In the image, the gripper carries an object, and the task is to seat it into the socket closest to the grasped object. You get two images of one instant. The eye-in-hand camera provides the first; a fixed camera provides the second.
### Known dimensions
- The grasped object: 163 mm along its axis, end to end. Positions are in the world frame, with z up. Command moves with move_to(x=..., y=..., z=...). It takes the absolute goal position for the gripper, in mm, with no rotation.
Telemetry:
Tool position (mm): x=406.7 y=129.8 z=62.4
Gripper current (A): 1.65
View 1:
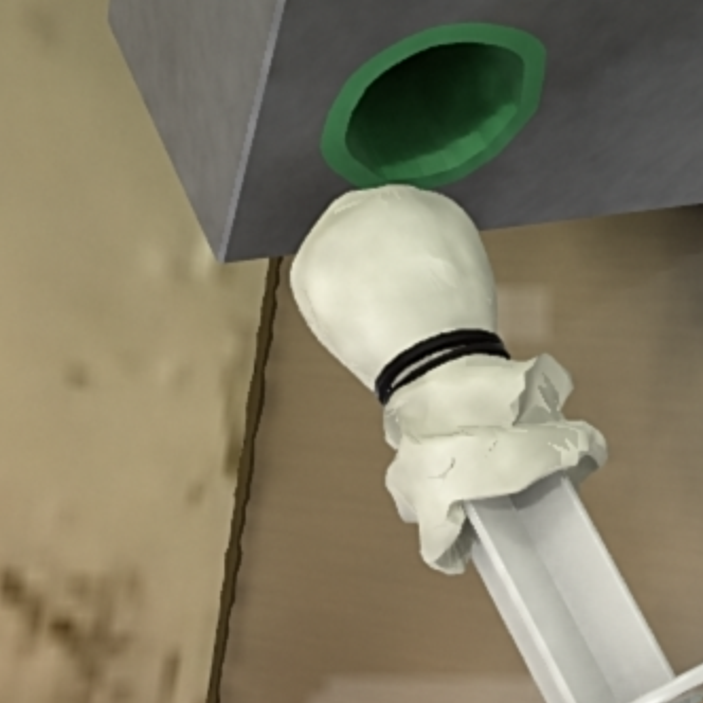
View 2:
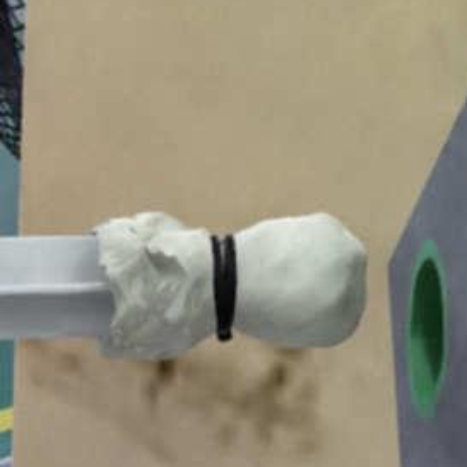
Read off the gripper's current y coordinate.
129.8 mm
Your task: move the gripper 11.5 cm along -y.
move_to(x=406.7, y=14.8, z=62.4)
